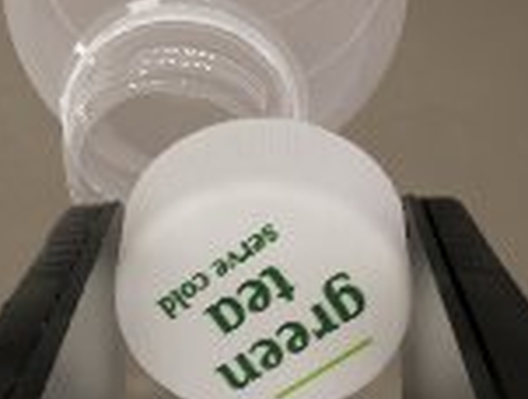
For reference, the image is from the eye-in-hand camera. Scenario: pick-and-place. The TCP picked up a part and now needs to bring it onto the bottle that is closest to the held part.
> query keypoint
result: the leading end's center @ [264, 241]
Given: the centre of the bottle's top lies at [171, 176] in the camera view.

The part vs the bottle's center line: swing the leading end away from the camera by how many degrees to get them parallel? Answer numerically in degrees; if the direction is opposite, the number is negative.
+1
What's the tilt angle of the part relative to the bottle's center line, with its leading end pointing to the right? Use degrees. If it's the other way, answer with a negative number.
-1
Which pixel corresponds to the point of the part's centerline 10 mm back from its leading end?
[263, 299]
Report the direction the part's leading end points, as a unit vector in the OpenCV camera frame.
[0.02, -0.55, 0.84]
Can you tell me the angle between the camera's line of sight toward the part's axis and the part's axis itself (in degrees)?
35°
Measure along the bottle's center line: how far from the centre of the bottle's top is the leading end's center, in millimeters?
11 mm
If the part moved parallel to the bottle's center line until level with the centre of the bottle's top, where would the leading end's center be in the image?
[265, 188]
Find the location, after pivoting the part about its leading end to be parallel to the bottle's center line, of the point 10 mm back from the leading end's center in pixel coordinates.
[262, 298]
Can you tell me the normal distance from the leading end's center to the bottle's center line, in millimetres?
11 mm
